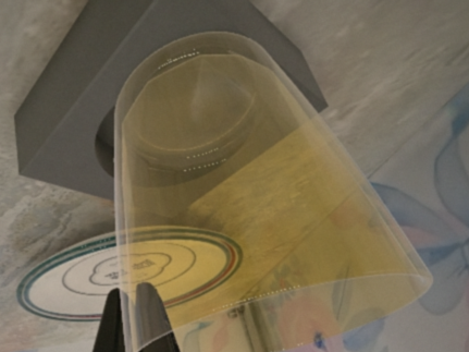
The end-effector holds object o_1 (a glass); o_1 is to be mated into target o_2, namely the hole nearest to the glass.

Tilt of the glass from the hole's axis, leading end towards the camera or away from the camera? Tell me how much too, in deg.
Away, 1°
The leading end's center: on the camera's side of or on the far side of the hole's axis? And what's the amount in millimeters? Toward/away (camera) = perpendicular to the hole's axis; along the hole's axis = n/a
Camera's side, 17.5 mm
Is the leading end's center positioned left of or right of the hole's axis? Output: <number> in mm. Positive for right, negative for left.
10.8
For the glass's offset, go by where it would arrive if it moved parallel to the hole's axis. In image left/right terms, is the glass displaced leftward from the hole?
No
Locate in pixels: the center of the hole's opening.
(175, 139)
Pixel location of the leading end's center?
(193, 105)
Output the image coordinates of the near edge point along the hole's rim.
(154, 79)
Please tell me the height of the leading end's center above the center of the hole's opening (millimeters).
1.3 mm
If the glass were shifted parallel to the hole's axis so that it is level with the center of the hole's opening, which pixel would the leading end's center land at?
(192, 102)
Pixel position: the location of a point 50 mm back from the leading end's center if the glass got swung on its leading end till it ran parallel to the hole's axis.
(228, 217)
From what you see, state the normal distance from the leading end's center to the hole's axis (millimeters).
20.6 mm
